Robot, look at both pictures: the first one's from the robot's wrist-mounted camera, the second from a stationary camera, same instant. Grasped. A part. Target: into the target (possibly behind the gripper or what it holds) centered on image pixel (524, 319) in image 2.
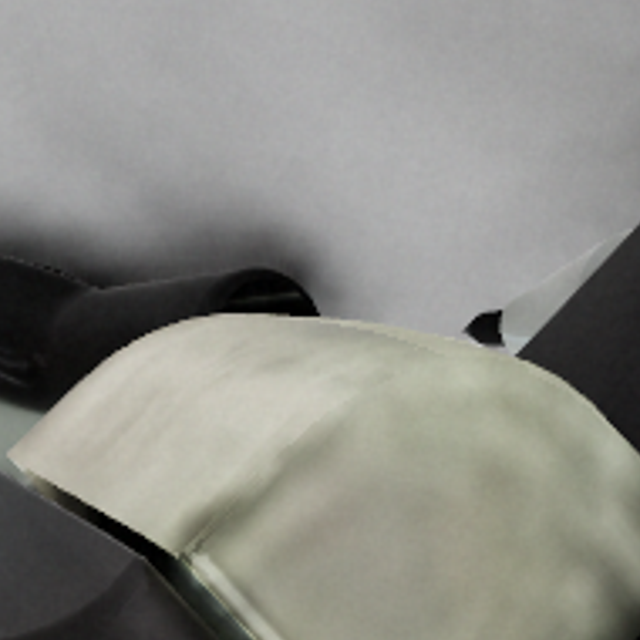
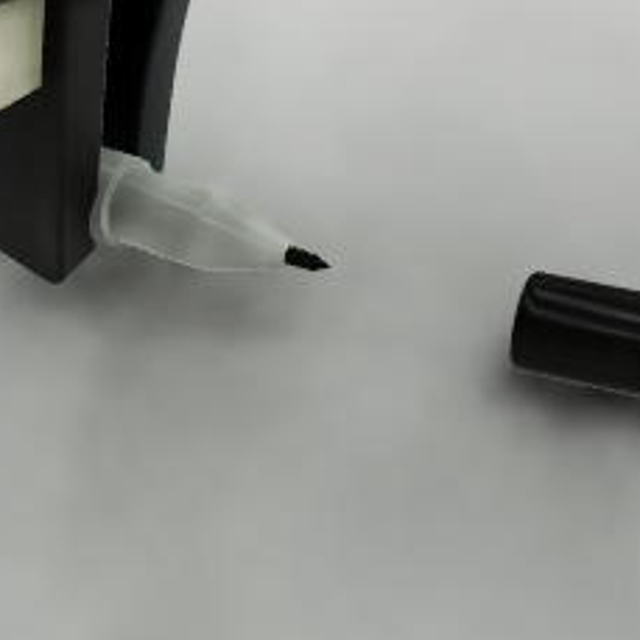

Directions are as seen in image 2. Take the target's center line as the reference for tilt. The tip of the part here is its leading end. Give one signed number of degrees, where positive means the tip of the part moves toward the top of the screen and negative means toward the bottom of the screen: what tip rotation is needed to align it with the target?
2
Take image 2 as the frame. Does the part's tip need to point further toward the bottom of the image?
No
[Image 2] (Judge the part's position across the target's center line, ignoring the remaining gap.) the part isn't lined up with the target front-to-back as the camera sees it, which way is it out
forward, toward the camera
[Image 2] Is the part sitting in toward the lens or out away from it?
in
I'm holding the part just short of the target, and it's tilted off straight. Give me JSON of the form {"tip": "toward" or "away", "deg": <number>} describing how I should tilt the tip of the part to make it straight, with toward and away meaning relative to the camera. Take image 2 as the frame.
{"tip": "toward", "deg": 7}
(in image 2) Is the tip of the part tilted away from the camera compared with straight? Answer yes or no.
yes
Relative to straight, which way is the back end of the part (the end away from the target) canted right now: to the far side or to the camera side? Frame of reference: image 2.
Camera side
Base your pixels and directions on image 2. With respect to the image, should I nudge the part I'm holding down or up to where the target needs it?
down
